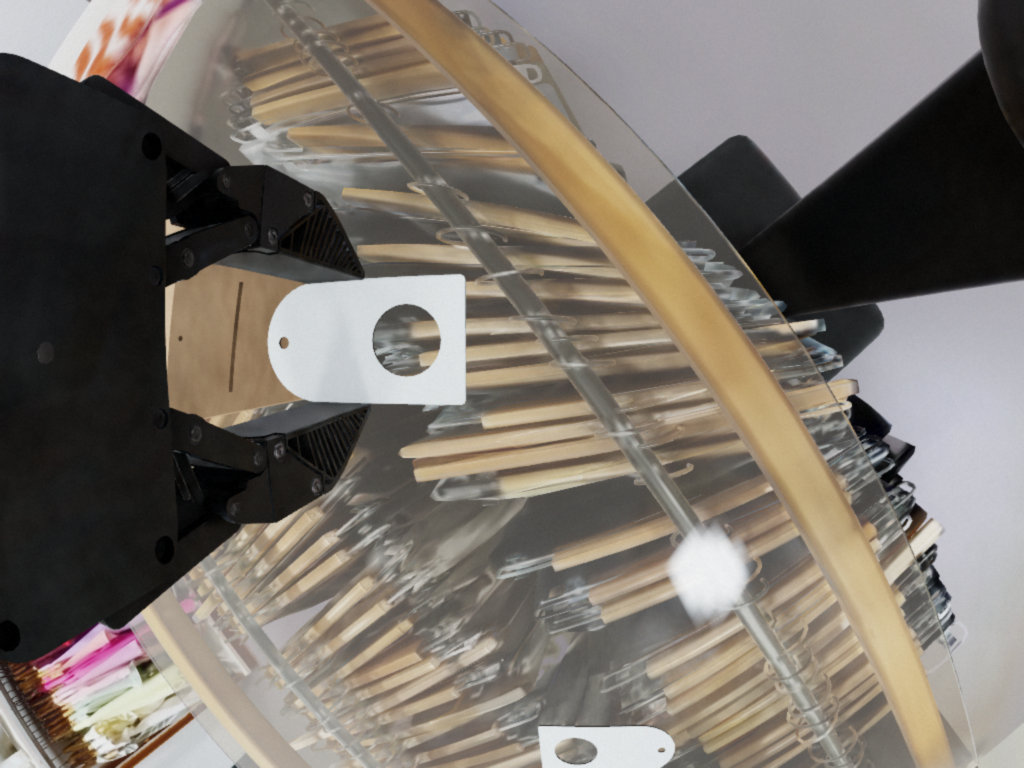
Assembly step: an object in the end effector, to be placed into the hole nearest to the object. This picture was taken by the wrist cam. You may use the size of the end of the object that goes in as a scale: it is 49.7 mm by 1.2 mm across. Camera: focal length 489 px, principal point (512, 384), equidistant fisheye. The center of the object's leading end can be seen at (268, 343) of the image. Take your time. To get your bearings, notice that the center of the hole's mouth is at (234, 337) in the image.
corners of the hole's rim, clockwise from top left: (239, 281), (243, 282), (232, 391), (228, 392)
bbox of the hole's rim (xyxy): [228, 281, 243, 392]
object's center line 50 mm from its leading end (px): (371, 340)
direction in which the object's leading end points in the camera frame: [-0.99, -0.01, 0.10]
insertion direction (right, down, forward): [-0.97, -0.18, 0.19]
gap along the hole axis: 22 mm
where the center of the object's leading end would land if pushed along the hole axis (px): (234, 337)
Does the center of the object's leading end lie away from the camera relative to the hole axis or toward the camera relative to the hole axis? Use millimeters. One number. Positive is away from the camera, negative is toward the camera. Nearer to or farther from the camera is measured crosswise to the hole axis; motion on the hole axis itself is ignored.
0
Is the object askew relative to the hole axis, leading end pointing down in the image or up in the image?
down
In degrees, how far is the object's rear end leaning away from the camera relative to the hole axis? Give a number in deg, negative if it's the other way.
5
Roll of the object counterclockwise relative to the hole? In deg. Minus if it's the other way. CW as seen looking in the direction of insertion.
0
